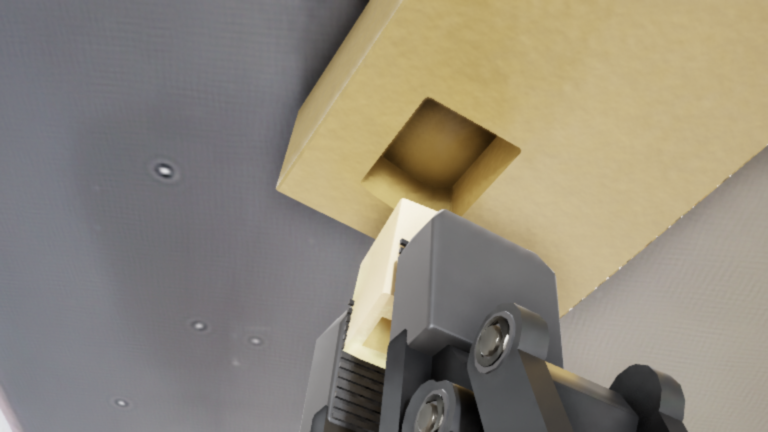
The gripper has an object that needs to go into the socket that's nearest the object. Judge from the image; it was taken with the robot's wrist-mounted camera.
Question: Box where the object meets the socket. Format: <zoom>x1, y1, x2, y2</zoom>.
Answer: <zoom>200, 0, 600, 400</zoom>
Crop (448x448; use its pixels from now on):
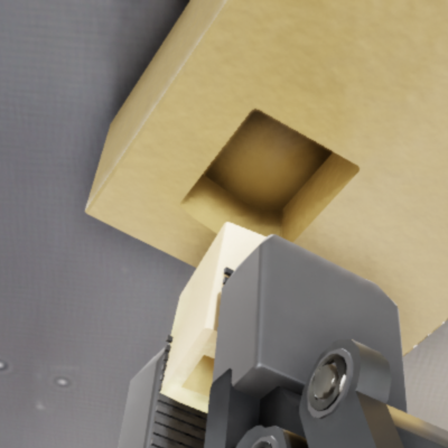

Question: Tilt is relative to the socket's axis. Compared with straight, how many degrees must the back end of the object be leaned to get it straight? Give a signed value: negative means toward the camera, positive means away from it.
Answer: -4°

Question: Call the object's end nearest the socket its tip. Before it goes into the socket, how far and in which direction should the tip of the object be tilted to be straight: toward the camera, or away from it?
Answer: 4° away from the camera

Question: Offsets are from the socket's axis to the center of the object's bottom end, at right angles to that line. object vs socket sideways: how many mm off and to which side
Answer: 1.0 mm, left

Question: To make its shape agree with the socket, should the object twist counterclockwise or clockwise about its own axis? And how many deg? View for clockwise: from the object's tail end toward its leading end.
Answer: clockwise, 8 degrees

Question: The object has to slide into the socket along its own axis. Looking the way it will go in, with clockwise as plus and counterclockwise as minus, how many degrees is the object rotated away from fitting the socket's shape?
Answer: -8°

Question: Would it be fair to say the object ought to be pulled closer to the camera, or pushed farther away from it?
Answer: pulled

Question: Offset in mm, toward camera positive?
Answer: -8.6 mm

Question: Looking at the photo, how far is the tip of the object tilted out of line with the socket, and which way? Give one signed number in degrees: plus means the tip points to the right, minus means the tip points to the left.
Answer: 4°

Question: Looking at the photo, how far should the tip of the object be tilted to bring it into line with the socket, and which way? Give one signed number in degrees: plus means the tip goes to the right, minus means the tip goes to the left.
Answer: -4°

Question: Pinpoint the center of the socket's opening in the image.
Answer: (264, 191)

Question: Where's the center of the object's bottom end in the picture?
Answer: (249, 281)

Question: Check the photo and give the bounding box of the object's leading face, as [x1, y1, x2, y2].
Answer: [177, 220, 328, 335]

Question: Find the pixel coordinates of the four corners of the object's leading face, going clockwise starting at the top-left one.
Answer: (225, 220), (328, 261), (270, 335), (177, 299)

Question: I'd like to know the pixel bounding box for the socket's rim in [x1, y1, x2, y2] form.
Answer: [181, 109, 355, 256]

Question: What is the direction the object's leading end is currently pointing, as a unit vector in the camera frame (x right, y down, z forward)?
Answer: [0.15, -0.71, 0.69]

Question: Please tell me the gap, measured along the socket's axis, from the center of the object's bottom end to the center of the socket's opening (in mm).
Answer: 7.1 mm

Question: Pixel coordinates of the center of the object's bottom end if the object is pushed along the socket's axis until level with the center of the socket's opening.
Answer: (252, 243)
